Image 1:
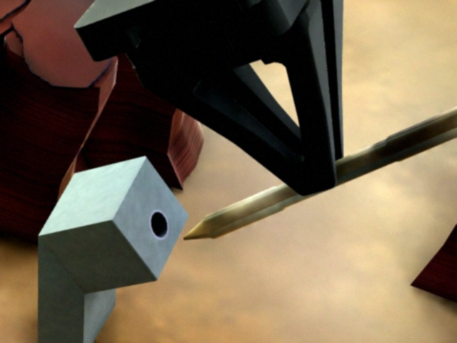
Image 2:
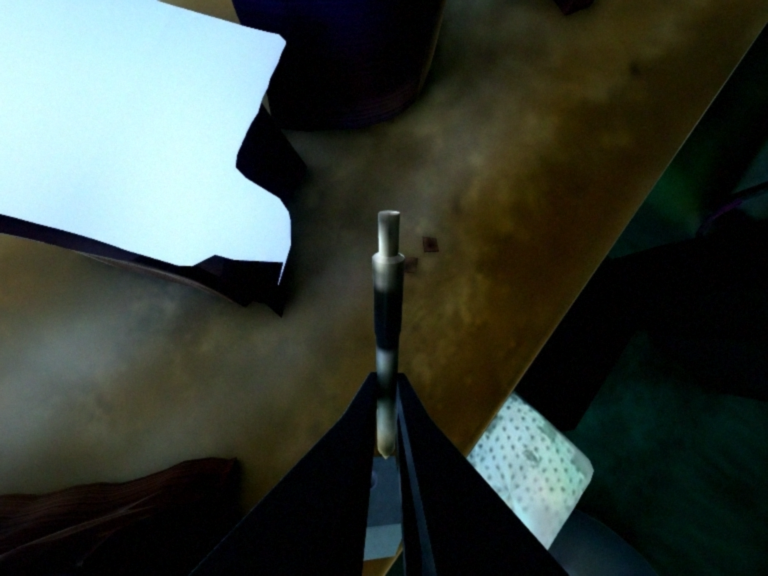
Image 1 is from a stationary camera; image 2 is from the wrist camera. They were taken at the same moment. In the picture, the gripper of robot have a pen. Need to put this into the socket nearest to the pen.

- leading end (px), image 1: (184, 238)
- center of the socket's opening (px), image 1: (159, 224)
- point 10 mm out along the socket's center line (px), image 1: (179, 220)
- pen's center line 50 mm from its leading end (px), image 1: (289, 193)
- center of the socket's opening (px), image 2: (367, 478)
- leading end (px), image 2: (385, 458)
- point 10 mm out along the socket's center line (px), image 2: (369, 468)
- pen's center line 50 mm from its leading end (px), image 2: (386, 405)
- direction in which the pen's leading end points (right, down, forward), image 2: [0.00, 0.86, 0.51]
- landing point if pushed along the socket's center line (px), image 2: (382, 473)
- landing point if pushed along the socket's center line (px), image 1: (153, 244)
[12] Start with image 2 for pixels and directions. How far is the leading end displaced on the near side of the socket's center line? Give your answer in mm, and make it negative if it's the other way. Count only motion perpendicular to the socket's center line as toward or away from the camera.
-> -5.3
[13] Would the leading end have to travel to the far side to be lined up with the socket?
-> no
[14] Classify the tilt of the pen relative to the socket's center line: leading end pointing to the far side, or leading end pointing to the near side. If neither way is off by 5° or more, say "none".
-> far side
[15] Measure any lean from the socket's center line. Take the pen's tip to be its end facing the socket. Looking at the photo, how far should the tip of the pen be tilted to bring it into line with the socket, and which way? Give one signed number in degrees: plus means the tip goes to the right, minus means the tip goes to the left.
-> -7°
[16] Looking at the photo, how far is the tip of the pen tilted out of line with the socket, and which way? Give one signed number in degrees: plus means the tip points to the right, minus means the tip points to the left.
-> 7°
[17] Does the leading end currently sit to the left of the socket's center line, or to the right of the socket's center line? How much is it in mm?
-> right, 7.9 mm
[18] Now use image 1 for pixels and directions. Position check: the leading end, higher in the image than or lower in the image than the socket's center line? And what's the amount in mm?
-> lower, 7.3 mm
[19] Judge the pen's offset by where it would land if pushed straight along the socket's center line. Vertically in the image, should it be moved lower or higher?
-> Higher
